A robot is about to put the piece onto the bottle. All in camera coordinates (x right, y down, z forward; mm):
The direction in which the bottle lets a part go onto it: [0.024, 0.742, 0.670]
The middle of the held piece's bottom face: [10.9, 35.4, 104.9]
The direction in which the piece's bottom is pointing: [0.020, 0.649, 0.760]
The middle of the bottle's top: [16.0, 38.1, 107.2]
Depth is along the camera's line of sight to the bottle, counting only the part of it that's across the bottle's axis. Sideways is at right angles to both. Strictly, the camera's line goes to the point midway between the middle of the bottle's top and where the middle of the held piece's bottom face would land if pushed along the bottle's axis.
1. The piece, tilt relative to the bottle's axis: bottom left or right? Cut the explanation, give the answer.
left
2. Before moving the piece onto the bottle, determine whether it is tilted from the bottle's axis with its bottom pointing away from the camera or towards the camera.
away
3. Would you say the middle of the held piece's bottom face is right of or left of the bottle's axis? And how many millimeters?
5.0 mm left
